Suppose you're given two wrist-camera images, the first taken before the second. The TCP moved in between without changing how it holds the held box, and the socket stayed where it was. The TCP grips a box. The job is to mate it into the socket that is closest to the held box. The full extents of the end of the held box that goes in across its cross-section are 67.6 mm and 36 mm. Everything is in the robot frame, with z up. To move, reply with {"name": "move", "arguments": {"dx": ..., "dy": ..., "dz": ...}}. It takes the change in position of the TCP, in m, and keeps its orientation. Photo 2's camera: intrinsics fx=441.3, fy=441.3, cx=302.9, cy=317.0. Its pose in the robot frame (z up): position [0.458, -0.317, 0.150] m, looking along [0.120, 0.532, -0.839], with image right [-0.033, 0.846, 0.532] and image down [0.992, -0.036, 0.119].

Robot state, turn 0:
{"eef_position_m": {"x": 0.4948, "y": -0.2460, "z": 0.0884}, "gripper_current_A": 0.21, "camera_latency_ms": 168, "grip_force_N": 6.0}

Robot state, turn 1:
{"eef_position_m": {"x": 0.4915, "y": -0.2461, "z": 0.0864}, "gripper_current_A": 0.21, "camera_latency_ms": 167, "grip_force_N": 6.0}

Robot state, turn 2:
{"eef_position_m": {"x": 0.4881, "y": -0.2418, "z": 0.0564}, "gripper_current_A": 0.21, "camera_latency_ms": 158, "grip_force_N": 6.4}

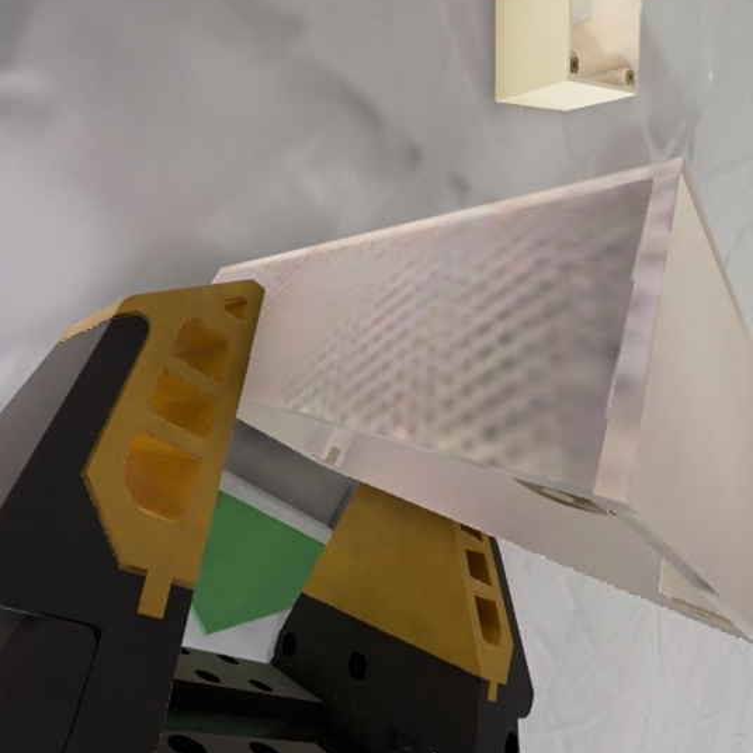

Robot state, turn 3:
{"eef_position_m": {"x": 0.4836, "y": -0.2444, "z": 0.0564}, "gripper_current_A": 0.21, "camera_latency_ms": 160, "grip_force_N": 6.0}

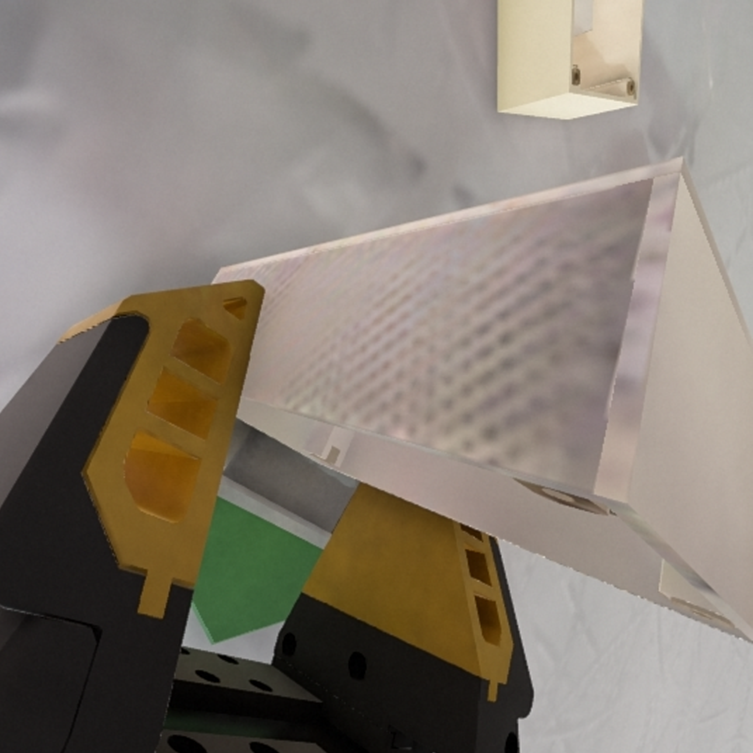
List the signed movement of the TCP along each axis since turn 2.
{"x": -0.0045, "y": -0.0026, "z": 0.0000}
